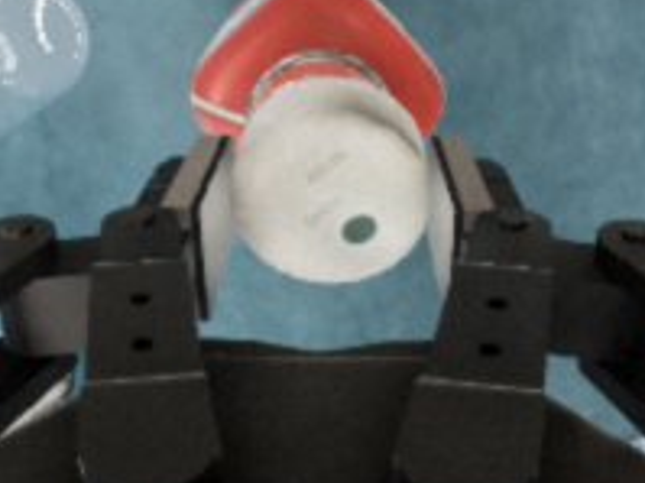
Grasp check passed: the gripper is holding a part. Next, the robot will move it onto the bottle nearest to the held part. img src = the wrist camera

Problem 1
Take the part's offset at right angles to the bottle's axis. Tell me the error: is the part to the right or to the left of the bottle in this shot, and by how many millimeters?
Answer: To the right, 1.6 millimeters

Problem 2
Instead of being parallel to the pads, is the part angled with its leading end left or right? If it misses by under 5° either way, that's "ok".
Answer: ok

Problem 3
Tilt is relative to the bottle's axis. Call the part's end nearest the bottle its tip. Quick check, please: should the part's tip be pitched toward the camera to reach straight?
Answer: No

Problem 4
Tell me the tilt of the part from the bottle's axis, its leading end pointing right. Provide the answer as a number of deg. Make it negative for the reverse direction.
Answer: 4

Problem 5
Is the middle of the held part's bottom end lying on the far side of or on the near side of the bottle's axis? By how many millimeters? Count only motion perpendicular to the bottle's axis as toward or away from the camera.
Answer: 0.4 mm to the far side

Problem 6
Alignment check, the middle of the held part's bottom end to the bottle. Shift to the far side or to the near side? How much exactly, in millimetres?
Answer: 0.4 mm to the near side
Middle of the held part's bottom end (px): (332,163)
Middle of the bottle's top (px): (322,146)
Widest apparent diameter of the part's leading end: 186 px
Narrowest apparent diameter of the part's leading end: 165 px
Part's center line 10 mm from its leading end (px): (331,185)
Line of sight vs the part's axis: 27°
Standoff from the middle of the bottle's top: 11.3 mm
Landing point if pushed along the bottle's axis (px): (329,146)
